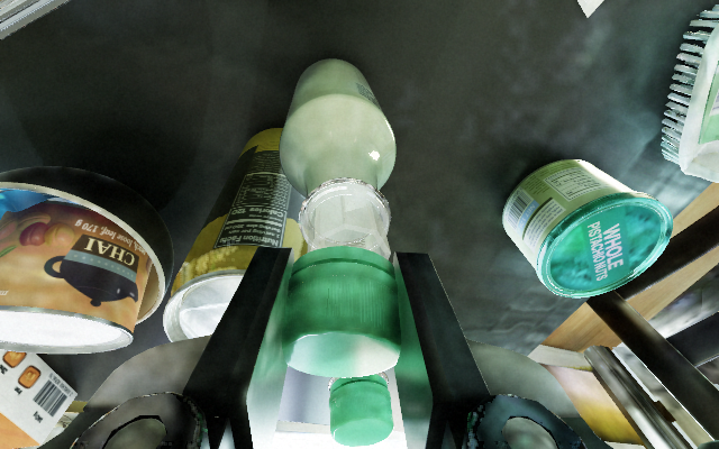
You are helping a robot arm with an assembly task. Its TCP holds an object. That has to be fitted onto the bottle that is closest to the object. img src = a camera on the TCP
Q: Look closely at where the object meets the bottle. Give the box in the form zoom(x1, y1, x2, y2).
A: zoom(240, 190, 470, 420)
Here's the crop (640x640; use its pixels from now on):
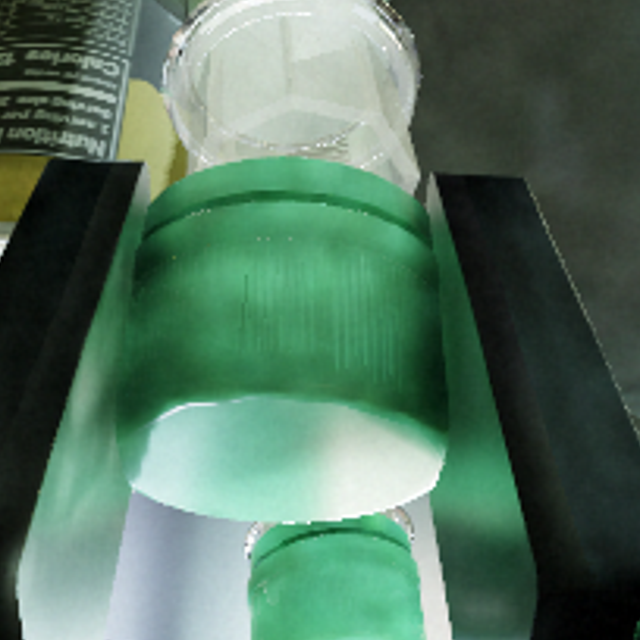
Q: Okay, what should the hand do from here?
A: Swing the object's tail end 5° to the right and 13° toward the viewer, pivoting on its leading end. Move the object 0.2 cm to the right. Then push it straight on.
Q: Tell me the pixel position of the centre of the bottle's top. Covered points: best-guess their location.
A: (303, 191)
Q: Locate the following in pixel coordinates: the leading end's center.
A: (287, 249)
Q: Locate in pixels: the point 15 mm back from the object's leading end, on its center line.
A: (281, 424)
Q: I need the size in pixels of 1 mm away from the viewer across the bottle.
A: 8.6
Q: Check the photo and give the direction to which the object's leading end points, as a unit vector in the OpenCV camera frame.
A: [0.00, -0.73, 0.68]
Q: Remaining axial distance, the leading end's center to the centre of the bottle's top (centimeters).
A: 0.7 cm
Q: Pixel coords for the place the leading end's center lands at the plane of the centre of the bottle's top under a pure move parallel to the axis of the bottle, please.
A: (284, 195)
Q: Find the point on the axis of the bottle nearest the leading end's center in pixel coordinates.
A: (308, 244)
